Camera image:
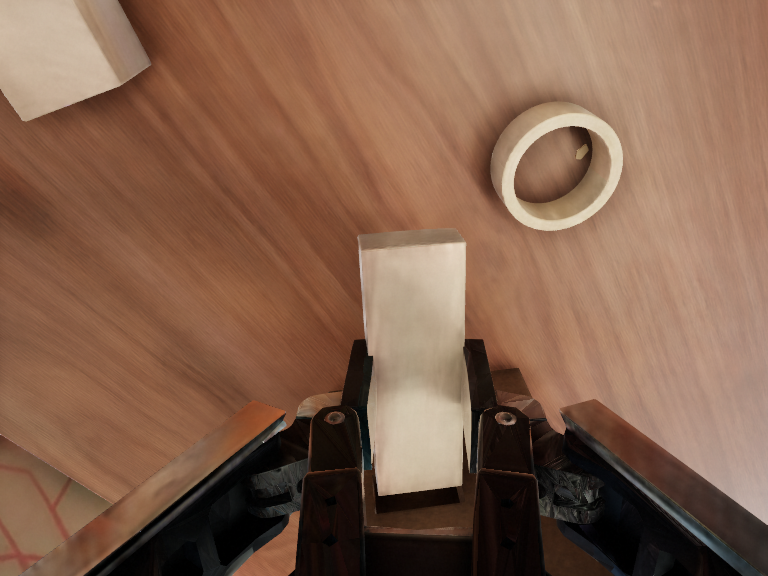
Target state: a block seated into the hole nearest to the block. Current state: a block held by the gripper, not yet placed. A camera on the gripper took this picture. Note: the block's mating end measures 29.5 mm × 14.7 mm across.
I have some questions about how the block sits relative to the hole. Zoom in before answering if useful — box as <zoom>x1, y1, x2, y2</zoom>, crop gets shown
<zoom>210, 170, 610, 570</zoom>
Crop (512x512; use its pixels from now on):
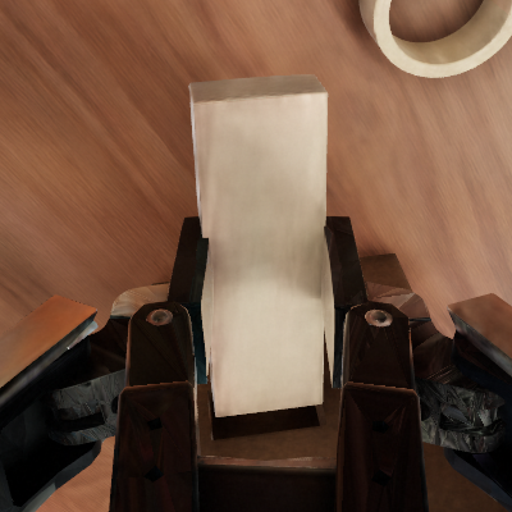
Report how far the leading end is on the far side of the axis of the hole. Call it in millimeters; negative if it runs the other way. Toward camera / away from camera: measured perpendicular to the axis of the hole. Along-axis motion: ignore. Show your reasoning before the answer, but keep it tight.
Leading end at [265, 392], hole at [264, 405]
Gap along the axis ≈ 6.2 mm
Pushed straight in, it lands at [266, 406]
Its miss has a component of 0.7 px towards the camera
Scale that way ≈ 3.05 px/mm
Offset = 0.7 / 3.05 = 0.2 mm
Final answer: -0.2
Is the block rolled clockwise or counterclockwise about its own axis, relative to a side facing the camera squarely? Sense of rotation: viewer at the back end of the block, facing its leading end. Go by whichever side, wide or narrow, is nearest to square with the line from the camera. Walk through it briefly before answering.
Across its leading end, its midline runs from [212, 399] to [316, 385]
Square to the camera, that would run from [212, 393] to [318, 391]
So it's rolled about 8° counterclockwise
Final answer: Counterclockwise
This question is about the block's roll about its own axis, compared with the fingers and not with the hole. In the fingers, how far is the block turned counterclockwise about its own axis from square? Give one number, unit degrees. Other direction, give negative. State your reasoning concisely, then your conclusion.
Across its leading end, its midline runs from [212, 399] to [316, 385]
Square in the fingers, that would run from [212, 392] to [318, 392]
So it's rolled about 10° counterclockwise
Final answer: 10
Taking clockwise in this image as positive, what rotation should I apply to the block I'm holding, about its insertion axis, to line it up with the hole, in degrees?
+2°
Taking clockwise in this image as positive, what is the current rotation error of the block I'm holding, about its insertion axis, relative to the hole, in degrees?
-2°
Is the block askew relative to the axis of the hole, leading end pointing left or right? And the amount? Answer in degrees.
1° left
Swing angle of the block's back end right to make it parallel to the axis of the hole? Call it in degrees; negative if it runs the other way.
-1
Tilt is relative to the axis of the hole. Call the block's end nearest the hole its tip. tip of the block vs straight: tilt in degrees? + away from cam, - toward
-9°
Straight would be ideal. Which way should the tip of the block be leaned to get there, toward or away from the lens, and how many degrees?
Away from the lens, 9°
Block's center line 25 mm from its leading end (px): [262, 319]
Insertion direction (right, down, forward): [0.08, 0.83, 0.55]
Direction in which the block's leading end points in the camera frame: [0.06, 0.91, 0.42]
